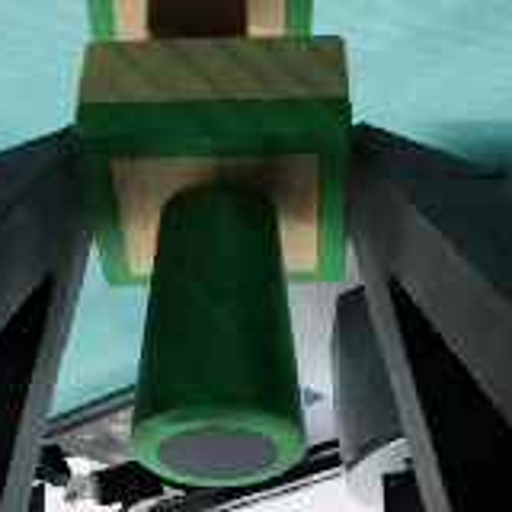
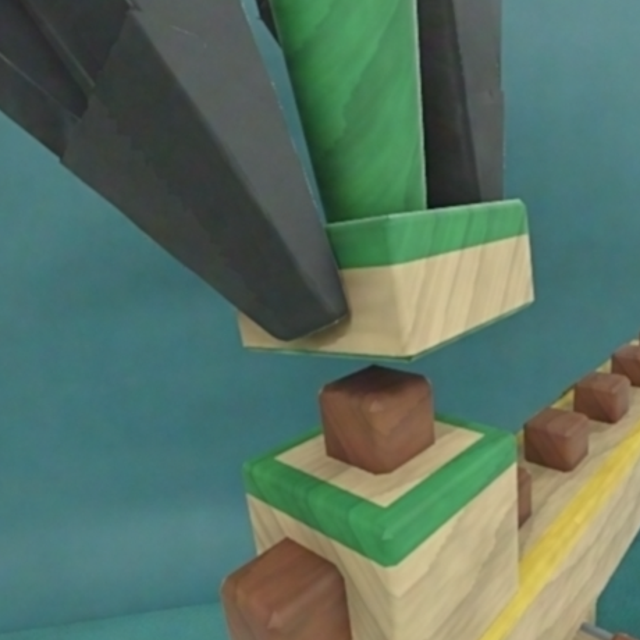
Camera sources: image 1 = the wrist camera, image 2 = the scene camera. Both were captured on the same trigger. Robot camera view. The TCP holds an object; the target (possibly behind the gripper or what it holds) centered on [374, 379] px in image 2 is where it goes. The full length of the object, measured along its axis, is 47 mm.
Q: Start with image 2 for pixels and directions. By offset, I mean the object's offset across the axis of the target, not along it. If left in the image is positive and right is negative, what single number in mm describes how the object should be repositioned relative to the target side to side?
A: +4 mm

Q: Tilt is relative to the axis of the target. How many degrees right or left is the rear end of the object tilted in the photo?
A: 4° left.

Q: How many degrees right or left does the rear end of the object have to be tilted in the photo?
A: 4° right.

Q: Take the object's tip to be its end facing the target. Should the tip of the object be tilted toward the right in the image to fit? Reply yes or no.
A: no

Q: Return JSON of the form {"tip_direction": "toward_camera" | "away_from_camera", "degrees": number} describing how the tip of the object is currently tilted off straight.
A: {"tip_direction": "toward_camera", "degrees": 4}
